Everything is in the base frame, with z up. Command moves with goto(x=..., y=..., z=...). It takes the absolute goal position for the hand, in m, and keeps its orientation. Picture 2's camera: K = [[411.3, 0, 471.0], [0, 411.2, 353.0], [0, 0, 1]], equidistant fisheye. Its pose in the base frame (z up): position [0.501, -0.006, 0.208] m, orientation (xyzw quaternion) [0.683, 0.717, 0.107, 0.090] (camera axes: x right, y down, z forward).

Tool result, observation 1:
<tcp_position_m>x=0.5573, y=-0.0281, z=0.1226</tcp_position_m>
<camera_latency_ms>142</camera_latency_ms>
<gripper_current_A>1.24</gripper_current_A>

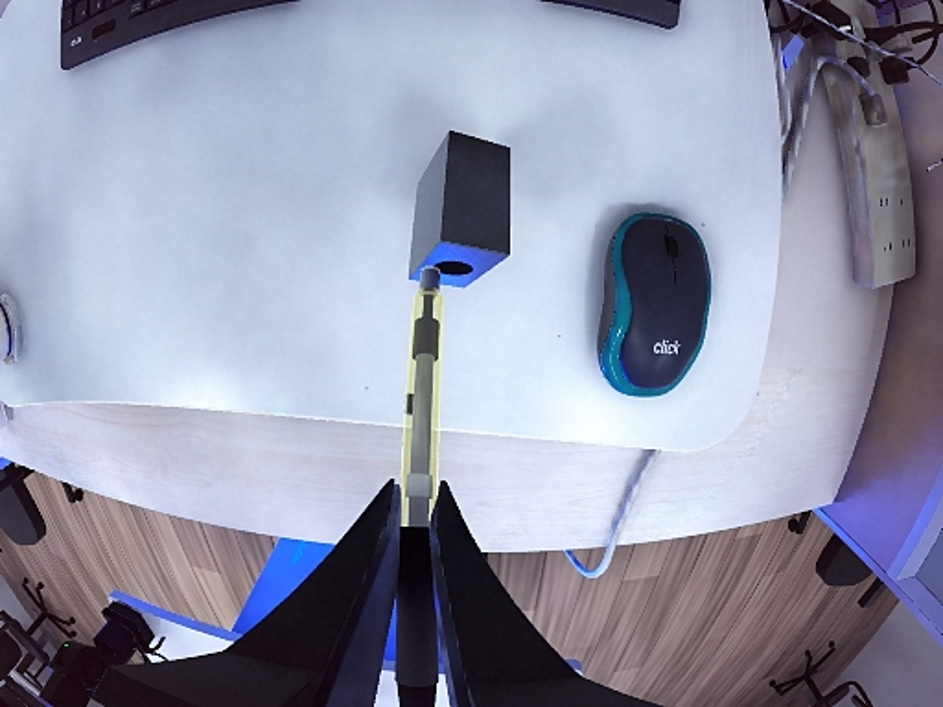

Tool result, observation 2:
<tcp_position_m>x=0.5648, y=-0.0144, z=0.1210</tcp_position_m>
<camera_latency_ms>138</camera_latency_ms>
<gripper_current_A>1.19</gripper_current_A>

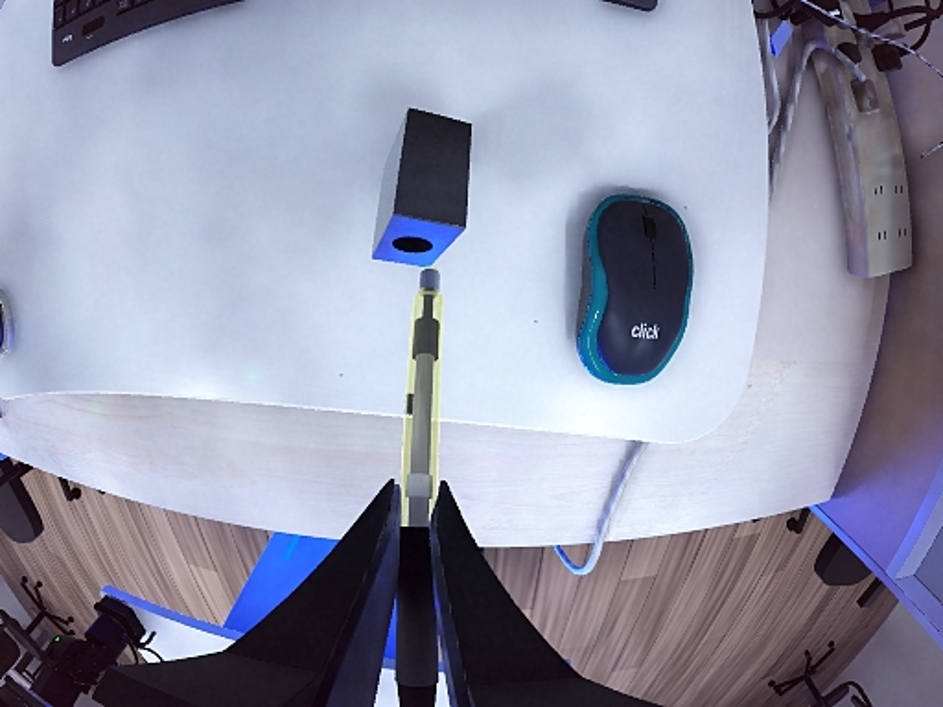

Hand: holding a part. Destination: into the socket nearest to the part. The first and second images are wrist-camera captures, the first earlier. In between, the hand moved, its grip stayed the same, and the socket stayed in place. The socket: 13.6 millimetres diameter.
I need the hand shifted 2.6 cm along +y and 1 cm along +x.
goto(x=0.5748, y=0.0116, z=0.1210)
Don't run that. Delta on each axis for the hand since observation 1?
x=0.0075, y=0.0137, z=-0.0016
